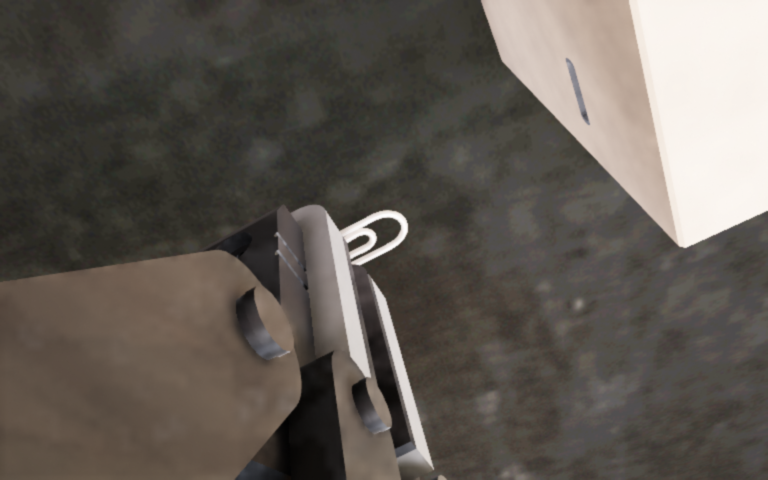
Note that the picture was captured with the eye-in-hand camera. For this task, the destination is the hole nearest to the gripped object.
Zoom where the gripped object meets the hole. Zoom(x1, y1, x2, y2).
zoom(320, 0, 700, 380)
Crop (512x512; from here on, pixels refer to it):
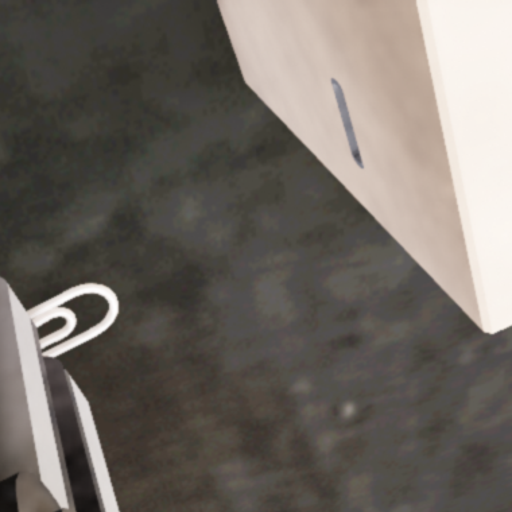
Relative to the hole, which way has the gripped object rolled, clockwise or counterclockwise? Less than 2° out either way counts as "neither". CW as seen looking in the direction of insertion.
clockwise
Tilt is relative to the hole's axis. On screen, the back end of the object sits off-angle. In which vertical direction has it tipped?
Down
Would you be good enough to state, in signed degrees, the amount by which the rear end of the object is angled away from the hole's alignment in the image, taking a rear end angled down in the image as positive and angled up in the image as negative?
+2°
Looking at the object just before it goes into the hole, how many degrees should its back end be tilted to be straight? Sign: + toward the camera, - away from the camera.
-2°
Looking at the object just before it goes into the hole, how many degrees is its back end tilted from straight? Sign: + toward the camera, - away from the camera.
+2°
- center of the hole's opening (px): [347, 124]
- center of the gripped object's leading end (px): [115, 296]
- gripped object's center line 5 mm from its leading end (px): [78, 315]
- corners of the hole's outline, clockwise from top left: [331, 81], [341, 89], [363, 166], [352, 156]
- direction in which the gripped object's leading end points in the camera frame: [0.89, -0.46, -0.07]
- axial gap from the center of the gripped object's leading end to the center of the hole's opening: 32.1 mm
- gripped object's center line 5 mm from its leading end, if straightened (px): [77, 314]
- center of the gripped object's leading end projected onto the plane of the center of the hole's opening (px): [370, 172]
